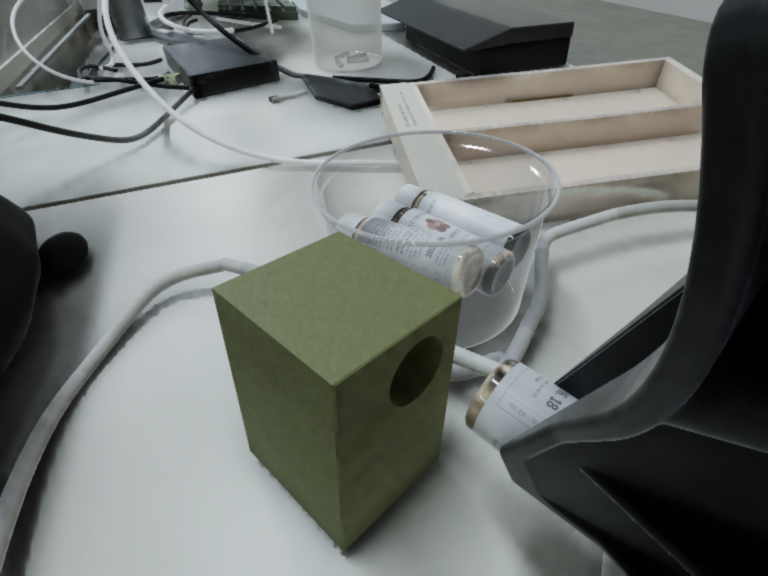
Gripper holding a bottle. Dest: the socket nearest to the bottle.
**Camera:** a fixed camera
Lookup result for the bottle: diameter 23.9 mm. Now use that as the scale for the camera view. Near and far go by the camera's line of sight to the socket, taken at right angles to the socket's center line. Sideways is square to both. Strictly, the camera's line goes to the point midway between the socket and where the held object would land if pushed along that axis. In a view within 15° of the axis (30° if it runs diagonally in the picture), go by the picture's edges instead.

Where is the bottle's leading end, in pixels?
[487, 389]

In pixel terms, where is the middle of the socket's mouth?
[417, 371]

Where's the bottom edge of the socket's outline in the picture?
[395, 406]

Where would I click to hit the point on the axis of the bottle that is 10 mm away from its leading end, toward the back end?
[517, 411]

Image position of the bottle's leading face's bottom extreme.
[463, 423]

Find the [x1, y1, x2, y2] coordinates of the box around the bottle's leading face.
[462, 355, 510, 423]

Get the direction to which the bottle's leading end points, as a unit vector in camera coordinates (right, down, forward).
[-0.73, -0.49, 0.47]

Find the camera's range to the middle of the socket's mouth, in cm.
14.6 cm

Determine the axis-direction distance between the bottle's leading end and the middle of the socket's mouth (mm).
20

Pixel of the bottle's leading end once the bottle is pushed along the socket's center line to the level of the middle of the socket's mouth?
[433, 355]

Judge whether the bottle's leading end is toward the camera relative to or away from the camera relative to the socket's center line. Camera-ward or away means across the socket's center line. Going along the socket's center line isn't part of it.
Away

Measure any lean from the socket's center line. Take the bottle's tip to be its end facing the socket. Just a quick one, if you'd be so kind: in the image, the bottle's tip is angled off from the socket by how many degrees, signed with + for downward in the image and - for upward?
-2.8°

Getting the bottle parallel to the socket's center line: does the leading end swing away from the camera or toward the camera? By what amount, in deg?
6.1 deg away

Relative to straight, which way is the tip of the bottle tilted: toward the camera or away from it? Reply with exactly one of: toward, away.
toward

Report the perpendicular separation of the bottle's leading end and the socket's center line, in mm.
8
